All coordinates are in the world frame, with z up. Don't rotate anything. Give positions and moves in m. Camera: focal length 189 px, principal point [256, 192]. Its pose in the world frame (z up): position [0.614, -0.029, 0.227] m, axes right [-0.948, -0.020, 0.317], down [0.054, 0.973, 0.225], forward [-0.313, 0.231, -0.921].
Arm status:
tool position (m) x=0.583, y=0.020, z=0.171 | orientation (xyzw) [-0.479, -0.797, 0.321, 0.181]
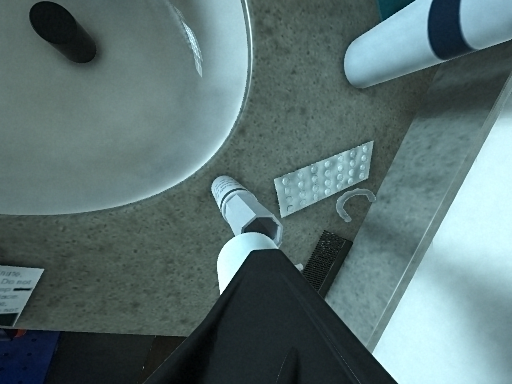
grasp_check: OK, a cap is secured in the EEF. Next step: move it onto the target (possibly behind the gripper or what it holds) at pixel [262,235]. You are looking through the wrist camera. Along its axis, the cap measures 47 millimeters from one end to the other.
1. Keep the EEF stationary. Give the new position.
x=0.583, y=0.020, z=0.171
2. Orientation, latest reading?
[-0.479, -0.797, 0.321, 0.181]
